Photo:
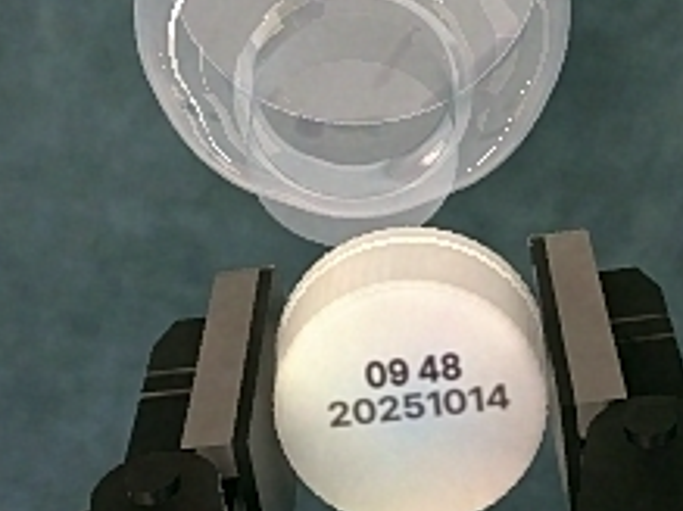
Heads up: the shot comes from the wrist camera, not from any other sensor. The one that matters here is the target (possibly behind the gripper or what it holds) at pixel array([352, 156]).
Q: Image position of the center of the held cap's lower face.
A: (411, 352)
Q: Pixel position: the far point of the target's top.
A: (354, 248)
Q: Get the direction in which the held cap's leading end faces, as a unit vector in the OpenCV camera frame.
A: [-0.03, -0.31, 0.95]
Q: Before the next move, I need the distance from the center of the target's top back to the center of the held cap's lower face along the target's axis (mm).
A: 17.7 mm
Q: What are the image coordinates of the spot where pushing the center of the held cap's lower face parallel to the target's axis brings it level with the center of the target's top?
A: (408, 271)
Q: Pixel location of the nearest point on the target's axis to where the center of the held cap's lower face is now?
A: (351, 231)
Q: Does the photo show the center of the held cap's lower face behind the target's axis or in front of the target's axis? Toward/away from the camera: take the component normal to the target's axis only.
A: behind
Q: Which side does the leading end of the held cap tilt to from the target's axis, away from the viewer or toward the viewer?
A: away
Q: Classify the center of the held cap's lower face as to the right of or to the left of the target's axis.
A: right
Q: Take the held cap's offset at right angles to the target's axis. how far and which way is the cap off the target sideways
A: 6.4 mm right
